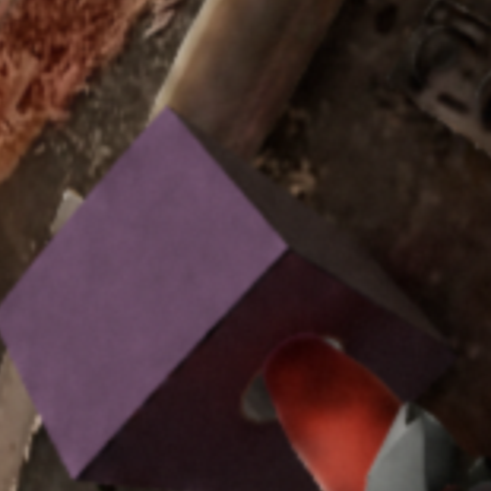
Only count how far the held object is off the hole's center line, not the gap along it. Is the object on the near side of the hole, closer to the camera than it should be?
Yes
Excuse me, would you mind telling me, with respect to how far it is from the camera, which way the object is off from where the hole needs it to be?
Too near the camera
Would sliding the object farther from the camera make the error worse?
No
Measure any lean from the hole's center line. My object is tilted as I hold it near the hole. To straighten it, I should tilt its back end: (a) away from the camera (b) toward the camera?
a
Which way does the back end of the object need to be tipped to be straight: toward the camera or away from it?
The back end needs to be tipped away from the camera.
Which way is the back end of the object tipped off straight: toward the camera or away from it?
The back end is tipped toward the camera.
